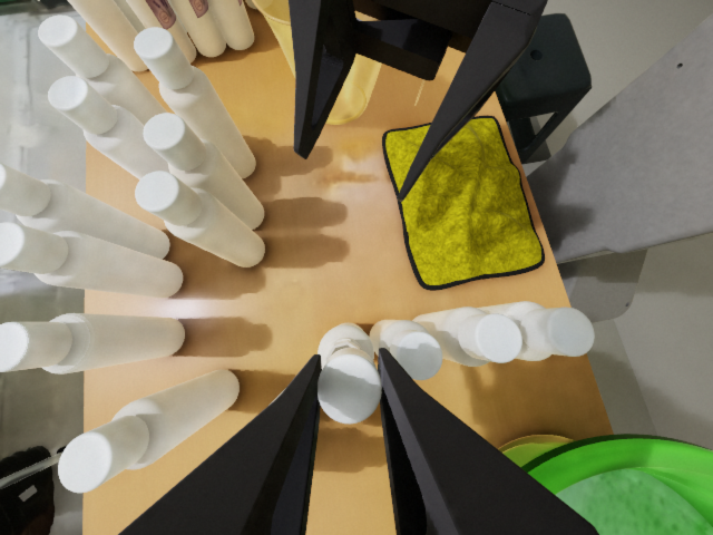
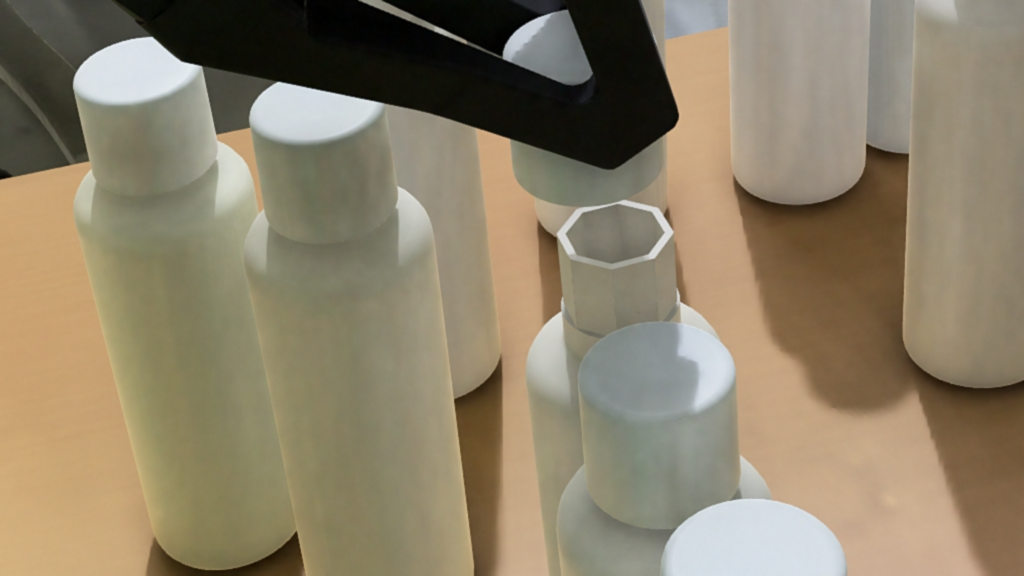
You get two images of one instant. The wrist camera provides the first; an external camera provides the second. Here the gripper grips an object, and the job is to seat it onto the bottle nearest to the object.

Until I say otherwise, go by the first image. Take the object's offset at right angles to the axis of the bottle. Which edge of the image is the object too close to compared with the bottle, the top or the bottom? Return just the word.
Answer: bottom
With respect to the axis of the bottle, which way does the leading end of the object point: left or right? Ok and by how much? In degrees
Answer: Right, 0.2 degrees
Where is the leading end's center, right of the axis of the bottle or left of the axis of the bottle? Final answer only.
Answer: Right
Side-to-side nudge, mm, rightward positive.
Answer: -3.0 mm
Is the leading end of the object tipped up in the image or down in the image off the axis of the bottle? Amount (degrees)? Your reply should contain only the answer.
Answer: Down, 0.2 degrees
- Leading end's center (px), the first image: [350, 375]
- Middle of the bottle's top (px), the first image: [344, 361]
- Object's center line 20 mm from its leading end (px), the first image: [349, 386]
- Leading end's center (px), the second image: [588, 163]
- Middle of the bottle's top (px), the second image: [615, 233]
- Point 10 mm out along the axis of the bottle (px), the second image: [611, 186]
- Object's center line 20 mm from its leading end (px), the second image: [580, 60]
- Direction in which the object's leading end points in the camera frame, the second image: [0.09, 0.78, 0.62]
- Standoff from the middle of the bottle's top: 1.71 cm
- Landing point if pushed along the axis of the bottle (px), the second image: [595, 245]
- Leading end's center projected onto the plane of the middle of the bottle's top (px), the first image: [350, 368]
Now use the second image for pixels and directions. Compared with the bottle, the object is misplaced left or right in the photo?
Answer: Left
